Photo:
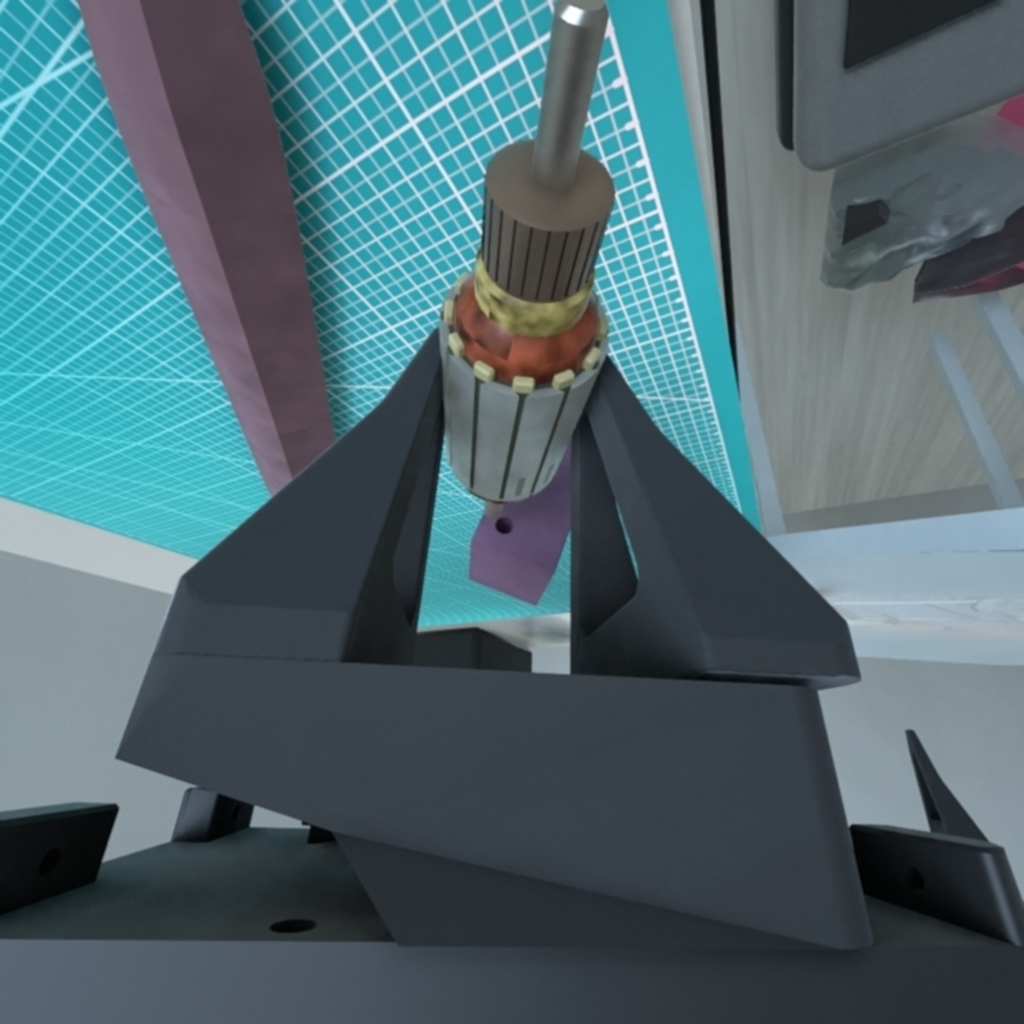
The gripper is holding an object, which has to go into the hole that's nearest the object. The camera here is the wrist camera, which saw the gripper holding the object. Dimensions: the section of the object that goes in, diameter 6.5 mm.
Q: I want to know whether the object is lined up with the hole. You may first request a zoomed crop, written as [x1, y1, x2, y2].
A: [450, 470, 550, 570]
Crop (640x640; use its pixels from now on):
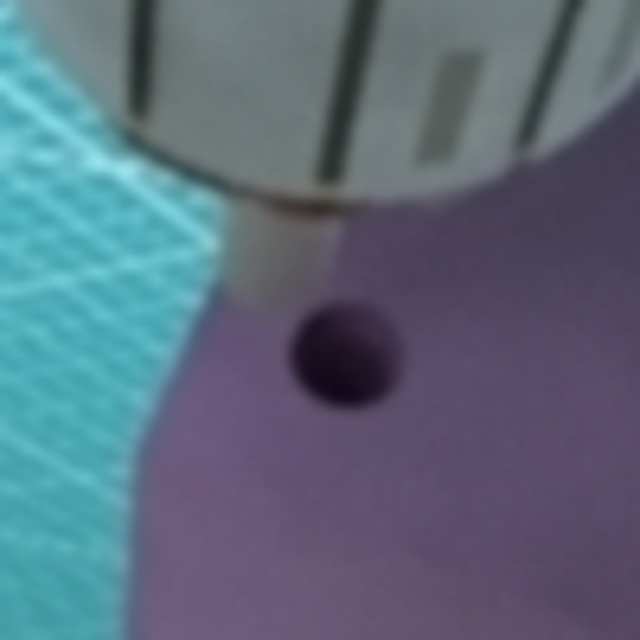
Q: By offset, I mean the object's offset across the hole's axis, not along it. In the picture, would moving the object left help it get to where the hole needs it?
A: No
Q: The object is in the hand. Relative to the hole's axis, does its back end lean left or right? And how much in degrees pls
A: right, 1°
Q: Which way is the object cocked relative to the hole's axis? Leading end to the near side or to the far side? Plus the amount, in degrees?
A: far side, 4°
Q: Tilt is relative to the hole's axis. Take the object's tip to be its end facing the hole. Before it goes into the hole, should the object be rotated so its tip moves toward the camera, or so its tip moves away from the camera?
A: It should be rotated so its tip moves toward the camera.
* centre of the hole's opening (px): [347, 355]
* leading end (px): [271, 265]
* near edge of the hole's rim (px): [338, 410]
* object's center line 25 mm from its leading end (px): [303, 87]
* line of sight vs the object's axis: 21°
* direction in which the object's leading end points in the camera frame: [-0.10, 0.35, 0.93]
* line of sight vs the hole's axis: 24°
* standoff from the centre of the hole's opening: 11.9 mm
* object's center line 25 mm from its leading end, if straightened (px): [301, 55]
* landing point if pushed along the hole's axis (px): [260, 347]
